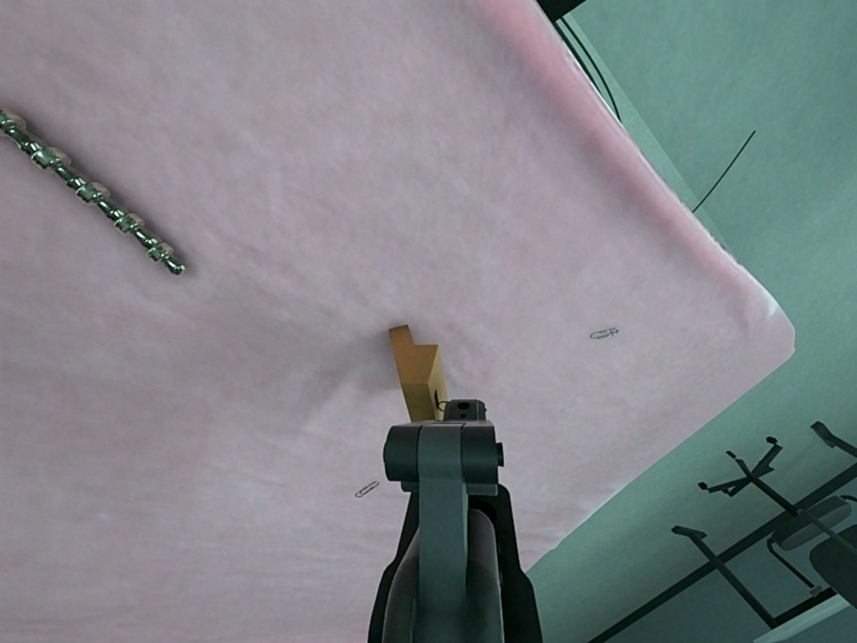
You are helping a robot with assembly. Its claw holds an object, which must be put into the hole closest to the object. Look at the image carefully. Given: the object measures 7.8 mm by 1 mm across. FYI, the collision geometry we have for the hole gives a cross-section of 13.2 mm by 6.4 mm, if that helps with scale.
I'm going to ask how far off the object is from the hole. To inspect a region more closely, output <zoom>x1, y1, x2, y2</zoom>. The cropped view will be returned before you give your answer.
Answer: <zoom>400, 350, 500, 450</zoom>
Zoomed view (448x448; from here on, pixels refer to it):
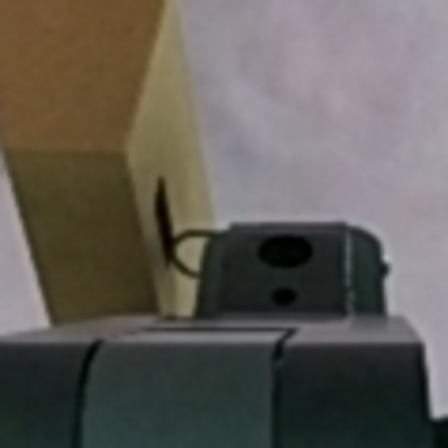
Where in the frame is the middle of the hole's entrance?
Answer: [164, 222]
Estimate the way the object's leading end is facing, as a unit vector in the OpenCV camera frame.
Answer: [-0.97, 0.03, 0.25]
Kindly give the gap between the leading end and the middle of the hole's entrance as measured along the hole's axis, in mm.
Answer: 1.1
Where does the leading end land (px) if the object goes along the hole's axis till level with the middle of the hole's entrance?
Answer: [161, 253]
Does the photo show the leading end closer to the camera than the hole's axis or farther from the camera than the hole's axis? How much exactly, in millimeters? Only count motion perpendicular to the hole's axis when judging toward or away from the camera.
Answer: Can't tell exactly from this view: somewhere between 7.0 mm closer and 3.0 mm farther. A closer look or another angle would help.
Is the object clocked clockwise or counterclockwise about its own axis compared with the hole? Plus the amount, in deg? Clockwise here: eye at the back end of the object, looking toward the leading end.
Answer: Unclear from this view: somewhere between 18 deg clockwise and 11 deg counterclockwise. A closer look or another angle would help.
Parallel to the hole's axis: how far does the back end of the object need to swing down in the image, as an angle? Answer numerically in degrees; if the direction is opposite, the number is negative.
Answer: -1
